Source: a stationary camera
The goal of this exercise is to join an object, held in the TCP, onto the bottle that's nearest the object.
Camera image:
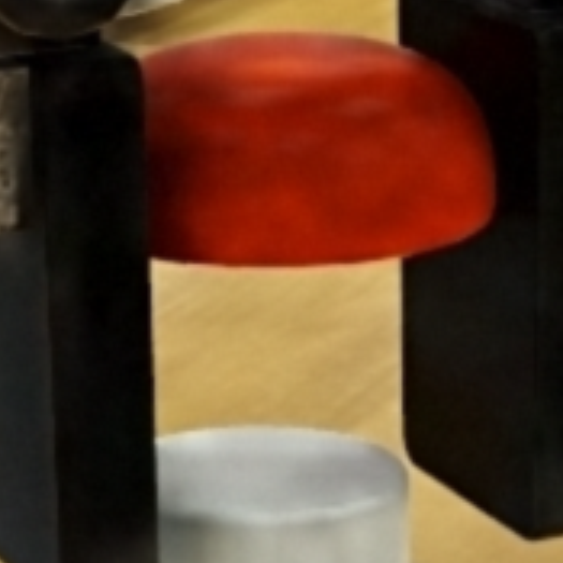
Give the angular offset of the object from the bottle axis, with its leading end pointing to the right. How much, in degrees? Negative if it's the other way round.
1

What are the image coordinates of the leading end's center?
[281, 216]

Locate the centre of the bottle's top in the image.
[255, 466]

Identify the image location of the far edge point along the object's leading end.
[279, 168]

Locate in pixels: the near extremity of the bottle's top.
[255, 515]

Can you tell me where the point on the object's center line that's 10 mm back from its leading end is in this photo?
[278, 74]

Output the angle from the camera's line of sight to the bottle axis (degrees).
73°

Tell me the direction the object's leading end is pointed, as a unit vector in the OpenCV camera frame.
[0.02, 0.94, 0.33]

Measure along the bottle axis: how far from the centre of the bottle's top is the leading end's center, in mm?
17.9 mm

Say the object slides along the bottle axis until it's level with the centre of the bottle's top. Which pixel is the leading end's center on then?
[283, 462]

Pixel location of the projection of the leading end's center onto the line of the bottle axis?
[252, 220]
